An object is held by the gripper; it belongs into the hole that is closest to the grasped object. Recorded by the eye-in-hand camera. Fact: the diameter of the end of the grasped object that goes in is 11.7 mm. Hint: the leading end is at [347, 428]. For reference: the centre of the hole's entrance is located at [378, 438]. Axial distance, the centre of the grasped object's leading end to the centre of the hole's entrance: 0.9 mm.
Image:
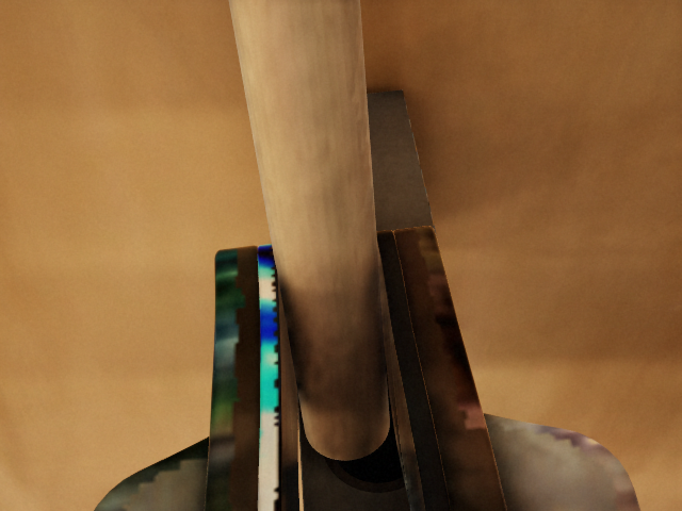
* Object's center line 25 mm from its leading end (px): [330, 290]
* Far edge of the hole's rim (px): [373, 397]
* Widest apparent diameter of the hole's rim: 95 px
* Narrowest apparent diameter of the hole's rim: 86 px
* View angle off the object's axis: 39 degrees
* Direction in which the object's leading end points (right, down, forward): [0.08, 0.78, 0.62]
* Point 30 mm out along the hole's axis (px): [367, 299]
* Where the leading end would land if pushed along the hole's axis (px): [348, 431]
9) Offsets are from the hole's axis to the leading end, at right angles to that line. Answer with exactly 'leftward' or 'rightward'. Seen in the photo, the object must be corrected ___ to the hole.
rightward
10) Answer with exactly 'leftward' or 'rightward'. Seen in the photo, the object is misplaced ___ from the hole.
leftward
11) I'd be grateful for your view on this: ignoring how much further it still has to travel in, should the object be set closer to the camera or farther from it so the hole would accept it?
closer
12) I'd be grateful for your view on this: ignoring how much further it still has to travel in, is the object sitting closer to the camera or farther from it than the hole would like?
farther
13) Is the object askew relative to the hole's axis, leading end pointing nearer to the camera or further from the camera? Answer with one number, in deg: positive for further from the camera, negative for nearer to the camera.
-9
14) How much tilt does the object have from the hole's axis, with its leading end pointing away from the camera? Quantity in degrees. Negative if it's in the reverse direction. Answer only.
-9
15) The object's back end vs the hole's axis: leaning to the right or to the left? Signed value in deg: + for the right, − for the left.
0
